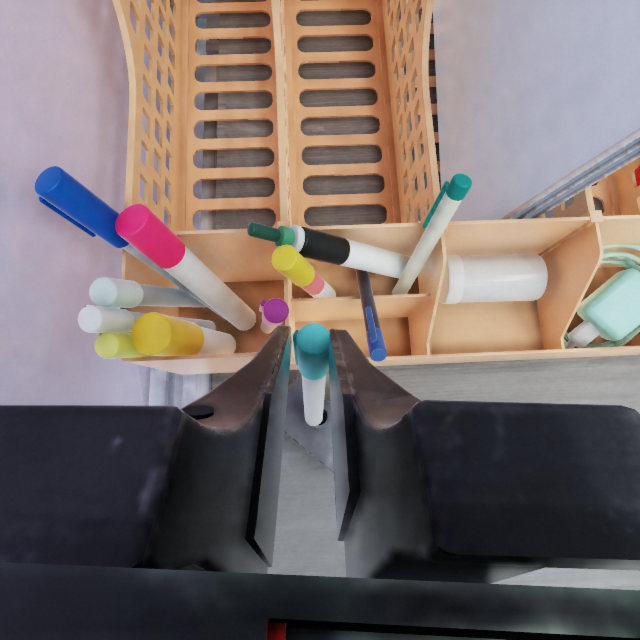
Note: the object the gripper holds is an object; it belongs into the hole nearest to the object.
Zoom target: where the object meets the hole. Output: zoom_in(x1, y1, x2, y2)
zoom_in(260, 360, 360, 460)
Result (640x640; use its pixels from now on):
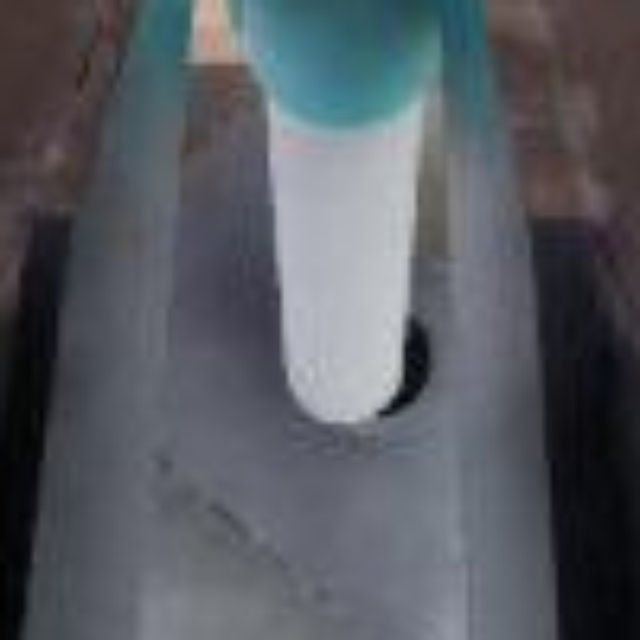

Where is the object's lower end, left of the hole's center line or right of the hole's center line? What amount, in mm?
3.4 mm left

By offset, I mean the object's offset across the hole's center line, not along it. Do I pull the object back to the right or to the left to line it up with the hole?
right

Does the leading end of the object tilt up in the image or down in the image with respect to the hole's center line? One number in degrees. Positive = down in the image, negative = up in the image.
16

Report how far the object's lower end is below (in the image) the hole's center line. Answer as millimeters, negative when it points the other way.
-0.4

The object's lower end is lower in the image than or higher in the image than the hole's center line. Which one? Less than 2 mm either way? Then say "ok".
ok

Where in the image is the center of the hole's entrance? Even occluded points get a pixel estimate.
(382, 372)

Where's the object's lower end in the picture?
(344, 369)

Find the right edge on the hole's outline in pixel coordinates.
(446, 372)

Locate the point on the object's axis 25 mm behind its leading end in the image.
(344, 290)

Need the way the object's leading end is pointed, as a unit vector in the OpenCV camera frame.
[-0.01, 0.45, 0.89]

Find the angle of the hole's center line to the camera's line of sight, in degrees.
2

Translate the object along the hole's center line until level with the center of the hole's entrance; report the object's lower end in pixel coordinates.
(343, 367)
